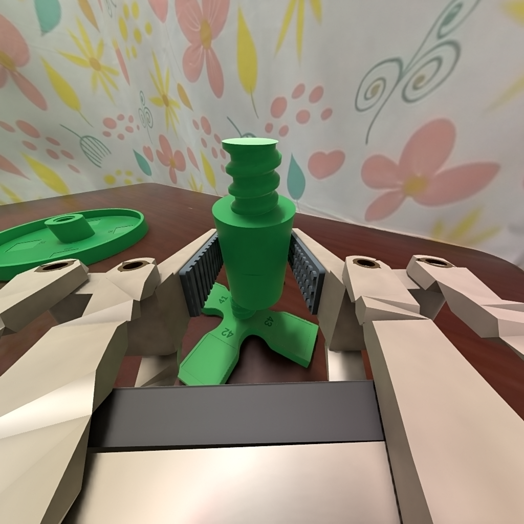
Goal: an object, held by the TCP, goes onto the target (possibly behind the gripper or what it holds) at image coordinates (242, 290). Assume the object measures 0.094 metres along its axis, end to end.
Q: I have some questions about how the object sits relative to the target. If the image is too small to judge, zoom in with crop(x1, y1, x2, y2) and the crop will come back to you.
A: crop(200, 180, 350, 330)
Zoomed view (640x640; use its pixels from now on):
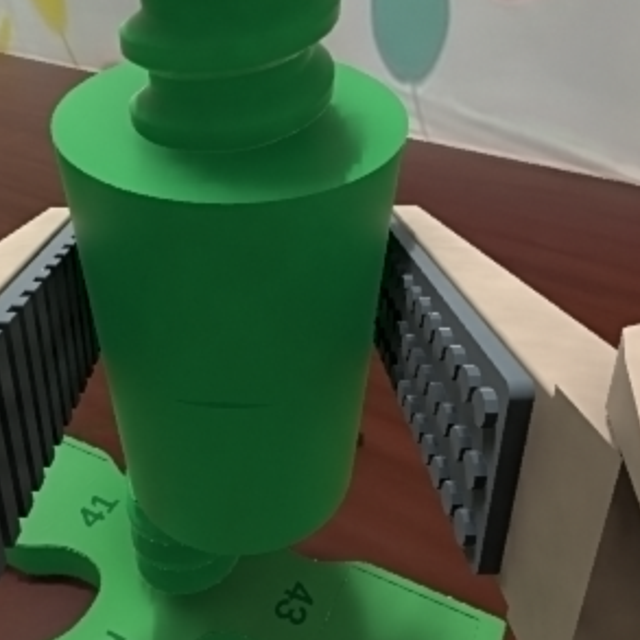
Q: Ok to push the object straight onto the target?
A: Not yet. Swing the object's rear end 6° away from the camera, pivoting on its bottom. Shift the object 12 mm left and 3 mm away from the camera. Then slide it straight on.
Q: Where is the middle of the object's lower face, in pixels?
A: [240, 454]
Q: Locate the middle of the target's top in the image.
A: [180, 470]
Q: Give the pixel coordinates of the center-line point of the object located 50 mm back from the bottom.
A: [234, 230]
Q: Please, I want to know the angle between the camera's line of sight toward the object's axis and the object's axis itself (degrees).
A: 37°
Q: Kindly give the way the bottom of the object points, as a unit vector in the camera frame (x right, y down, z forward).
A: [-0.01, 0.72, 0.69]
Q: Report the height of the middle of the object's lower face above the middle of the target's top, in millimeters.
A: 7 mm
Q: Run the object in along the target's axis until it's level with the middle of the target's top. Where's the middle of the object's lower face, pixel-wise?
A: [241, 479]
